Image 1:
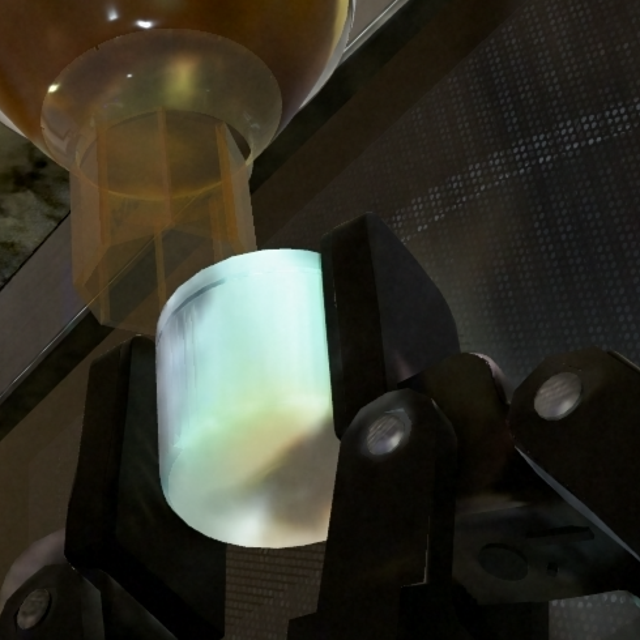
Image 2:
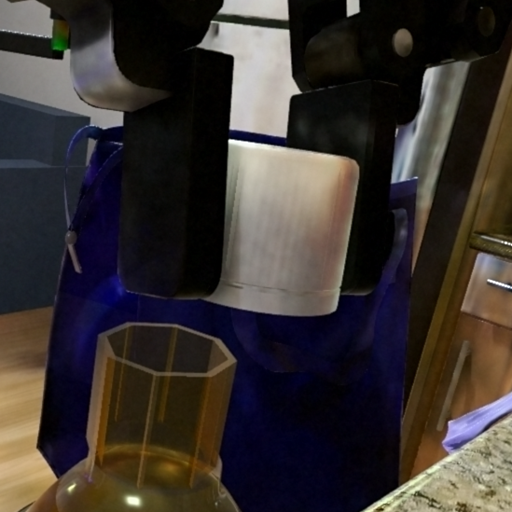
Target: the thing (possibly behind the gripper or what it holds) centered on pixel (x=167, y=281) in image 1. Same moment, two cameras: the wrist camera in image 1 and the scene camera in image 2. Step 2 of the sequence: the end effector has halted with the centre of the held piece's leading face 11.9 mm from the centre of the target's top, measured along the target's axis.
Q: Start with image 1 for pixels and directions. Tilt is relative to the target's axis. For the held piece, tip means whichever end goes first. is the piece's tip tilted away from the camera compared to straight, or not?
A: yes
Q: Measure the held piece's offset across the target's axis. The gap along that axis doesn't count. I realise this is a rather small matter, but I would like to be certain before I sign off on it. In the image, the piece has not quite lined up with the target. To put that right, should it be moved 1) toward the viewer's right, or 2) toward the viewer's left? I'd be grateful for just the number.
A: 2
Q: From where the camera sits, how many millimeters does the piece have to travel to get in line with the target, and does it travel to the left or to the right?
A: 13.2 mm, to the left
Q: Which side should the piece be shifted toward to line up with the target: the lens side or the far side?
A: the far side
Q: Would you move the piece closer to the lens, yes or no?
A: No
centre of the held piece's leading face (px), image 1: [273, 330]
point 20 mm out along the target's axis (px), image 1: [177, 405]
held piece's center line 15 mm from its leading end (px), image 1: [285, 420]
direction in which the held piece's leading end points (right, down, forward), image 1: [-0.13, -0.69, 0.71]
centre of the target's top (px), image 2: [166, 347]
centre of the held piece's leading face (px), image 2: [250, 291]
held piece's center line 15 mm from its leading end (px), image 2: [265, 206]
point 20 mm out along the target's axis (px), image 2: [183, 239]
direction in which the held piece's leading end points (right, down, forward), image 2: [-0.14, 0.95, 0.28]
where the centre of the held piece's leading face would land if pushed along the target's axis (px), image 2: [238, 352]
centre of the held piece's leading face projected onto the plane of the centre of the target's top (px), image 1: [263, 259]
